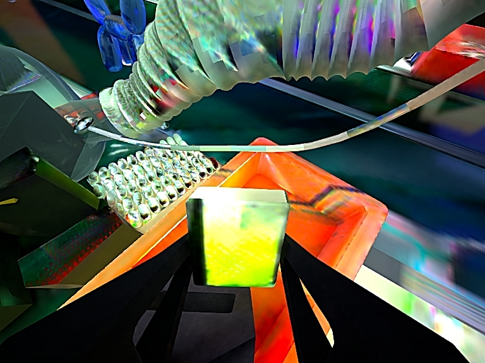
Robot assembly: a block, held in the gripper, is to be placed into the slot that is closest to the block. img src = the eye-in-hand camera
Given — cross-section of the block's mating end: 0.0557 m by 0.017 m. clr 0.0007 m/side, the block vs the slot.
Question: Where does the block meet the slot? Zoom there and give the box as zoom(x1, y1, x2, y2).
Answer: zoom(100, 70, 390, 360)
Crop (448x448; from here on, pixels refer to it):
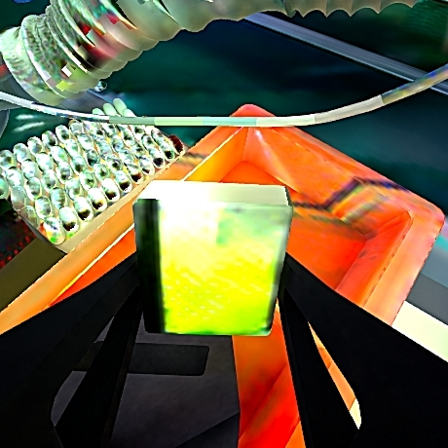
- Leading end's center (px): (211, 318)
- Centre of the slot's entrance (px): (146, 357)
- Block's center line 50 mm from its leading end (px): (217, 225)
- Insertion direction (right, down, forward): [-0.07, 1.00, 0.04]
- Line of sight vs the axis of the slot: 53 degrees
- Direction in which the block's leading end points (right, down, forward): [-0.06, 0.91, 0.40]
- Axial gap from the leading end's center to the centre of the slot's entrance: 20.1 mm
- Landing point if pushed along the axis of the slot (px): (208, 361)
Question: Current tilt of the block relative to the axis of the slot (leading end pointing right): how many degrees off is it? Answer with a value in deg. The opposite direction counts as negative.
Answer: +3
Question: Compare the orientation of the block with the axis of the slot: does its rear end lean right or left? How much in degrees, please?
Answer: Left, 3 degrees
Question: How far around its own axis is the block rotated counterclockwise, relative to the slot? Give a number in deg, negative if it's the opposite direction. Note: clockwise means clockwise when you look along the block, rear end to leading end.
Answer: +1
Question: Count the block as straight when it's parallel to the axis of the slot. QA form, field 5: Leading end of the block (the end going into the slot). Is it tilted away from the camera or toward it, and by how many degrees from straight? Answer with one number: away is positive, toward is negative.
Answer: 22°
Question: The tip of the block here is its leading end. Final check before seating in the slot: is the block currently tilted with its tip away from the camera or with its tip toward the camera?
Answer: It is tilted with its tip 22° away from the camera.
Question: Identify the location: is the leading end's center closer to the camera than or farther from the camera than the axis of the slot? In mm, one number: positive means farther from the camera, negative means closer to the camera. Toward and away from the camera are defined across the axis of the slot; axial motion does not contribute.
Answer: -3.3
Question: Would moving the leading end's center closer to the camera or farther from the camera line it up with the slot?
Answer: Farther
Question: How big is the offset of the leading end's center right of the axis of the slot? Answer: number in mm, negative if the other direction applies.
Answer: +27.8
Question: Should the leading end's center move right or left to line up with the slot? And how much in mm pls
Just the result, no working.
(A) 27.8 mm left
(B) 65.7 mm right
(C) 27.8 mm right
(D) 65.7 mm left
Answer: A
